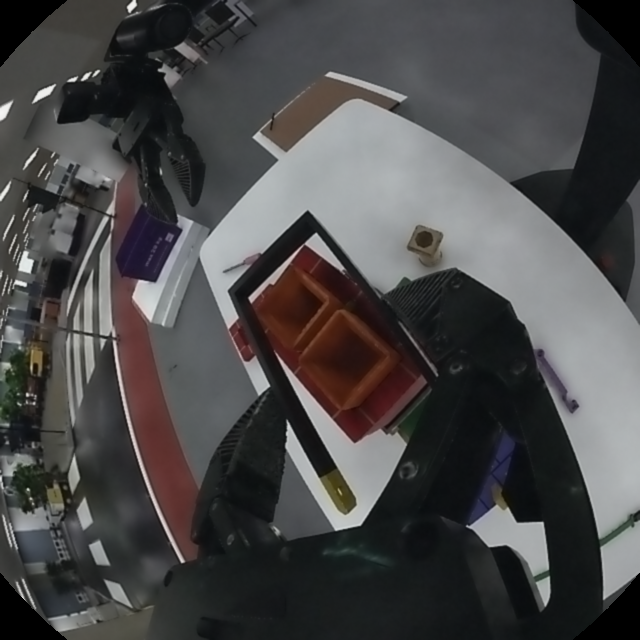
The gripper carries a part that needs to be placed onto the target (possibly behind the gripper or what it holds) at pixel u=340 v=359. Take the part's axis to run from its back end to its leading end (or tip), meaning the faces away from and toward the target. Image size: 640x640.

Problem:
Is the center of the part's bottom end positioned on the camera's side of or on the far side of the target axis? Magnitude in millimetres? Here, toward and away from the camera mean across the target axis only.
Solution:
2.6 mm to the far side
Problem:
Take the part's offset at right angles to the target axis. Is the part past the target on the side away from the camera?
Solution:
Yes
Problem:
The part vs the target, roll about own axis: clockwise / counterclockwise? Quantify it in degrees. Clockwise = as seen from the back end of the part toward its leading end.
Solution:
12° clockwise
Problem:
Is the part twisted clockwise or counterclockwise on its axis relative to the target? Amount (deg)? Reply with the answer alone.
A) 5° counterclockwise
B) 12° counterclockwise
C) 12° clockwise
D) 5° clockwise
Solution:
C
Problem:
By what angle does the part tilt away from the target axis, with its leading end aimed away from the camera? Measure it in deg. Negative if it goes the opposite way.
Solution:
0
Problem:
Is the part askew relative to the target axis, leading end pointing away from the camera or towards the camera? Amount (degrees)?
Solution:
0°
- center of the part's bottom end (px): (335, 353)
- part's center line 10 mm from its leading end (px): (327, 352)
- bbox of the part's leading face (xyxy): [241, 220, 479, 506]
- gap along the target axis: 2.0 mm
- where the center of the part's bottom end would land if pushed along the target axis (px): (337, 354)
